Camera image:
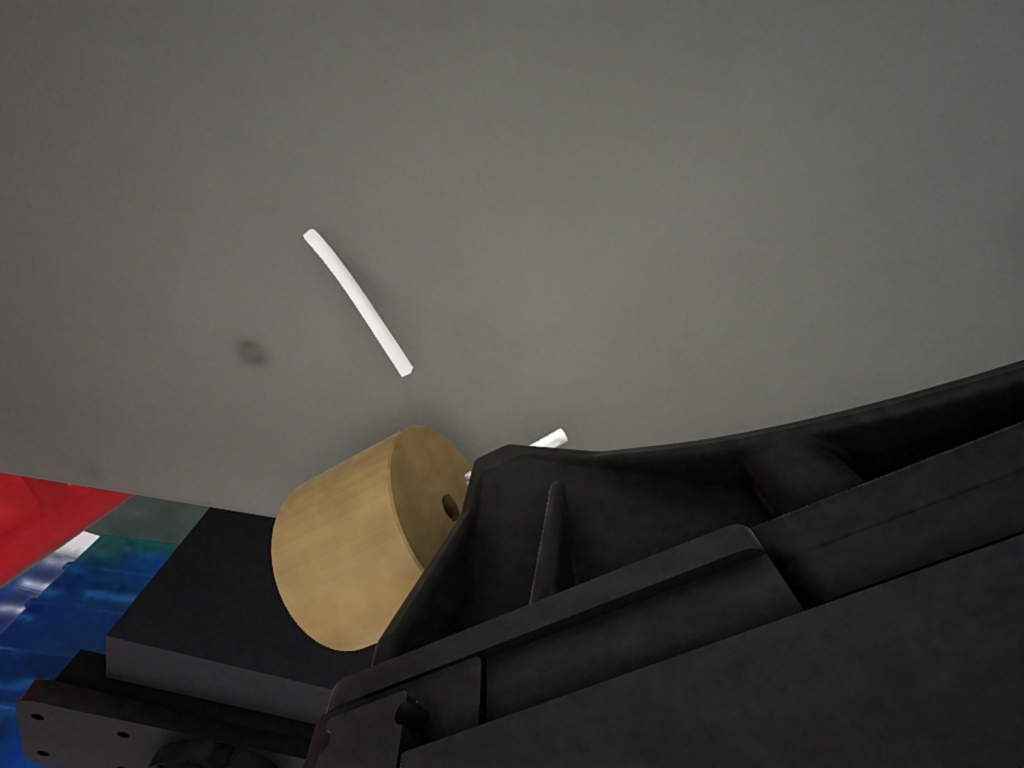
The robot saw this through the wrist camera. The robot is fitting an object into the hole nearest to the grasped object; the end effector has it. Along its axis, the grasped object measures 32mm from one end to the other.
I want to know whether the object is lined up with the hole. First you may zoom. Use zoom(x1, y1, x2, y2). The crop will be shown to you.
zoom(410, 430, 520, 540)
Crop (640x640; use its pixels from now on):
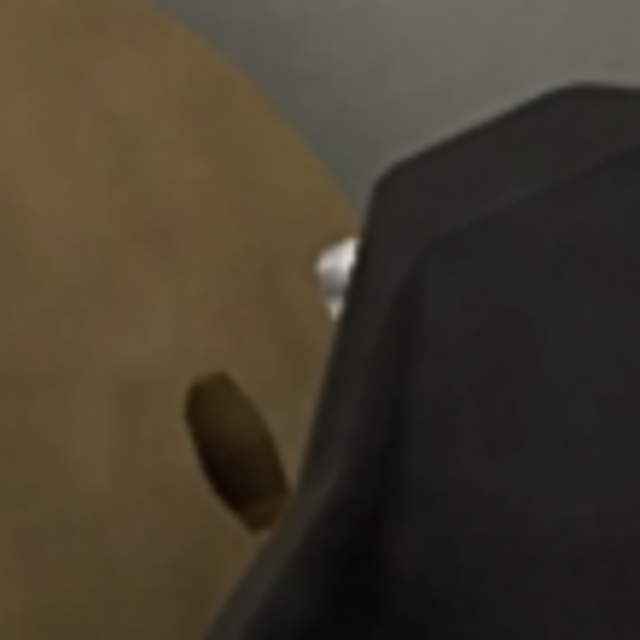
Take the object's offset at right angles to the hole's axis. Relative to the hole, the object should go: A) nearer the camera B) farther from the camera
A
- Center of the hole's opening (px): (237, 451)
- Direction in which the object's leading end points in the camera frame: [-0.87, 0.44, 0.23]
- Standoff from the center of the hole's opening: 7.5 mm
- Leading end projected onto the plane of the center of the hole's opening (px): (212, 349)
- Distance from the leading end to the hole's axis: 5.4 mm
